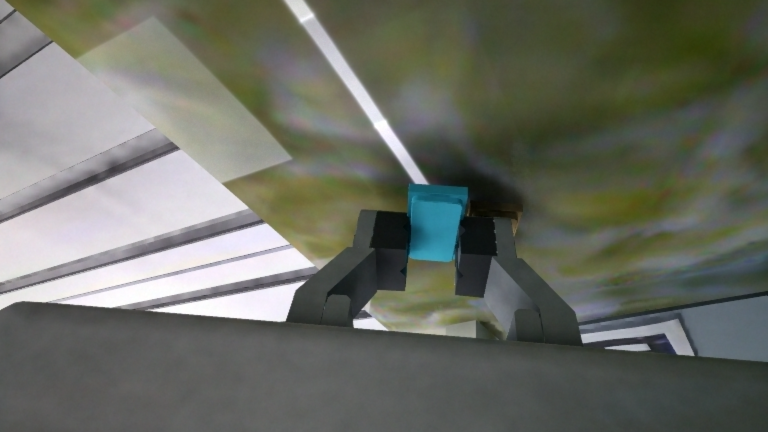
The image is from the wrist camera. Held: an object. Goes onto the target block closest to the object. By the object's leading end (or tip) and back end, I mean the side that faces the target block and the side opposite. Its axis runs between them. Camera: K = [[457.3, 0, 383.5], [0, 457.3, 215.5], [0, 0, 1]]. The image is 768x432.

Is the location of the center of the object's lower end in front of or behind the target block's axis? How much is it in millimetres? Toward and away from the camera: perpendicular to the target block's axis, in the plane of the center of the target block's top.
26.1 mm in front
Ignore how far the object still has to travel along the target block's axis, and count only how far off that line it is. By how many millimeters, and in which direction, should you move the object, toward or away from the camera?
26.1 mm away from the camera
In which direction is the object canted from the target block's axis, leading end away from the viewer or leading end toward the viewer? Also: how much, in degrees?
1° toward
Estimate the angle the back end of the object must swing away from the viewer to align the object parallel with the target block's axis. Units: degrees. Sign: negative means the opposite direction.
-1
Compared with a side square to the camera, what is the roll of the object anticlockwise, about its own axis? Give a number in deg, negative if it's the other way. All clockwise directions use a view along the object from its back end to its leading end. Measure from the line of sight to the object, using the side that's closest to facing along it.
-2
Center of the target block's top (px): [484, 257]
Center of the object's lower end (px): [434, 220]
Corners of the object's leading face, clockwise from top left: [409, 182], [468, 186], [455, 251], [406, 247]
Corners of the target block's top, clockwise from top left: [472, 215], [519, 218], [493, 291], [456, 288]
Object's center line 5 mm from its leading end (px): [433, 233]
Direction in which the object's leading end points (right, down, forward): [0.10, -0.80, 0.60]
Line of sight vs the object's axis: 53°
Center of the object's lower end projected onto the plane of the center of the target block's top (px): [435, 209]
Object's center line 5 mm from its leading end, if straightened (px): [433, 233]
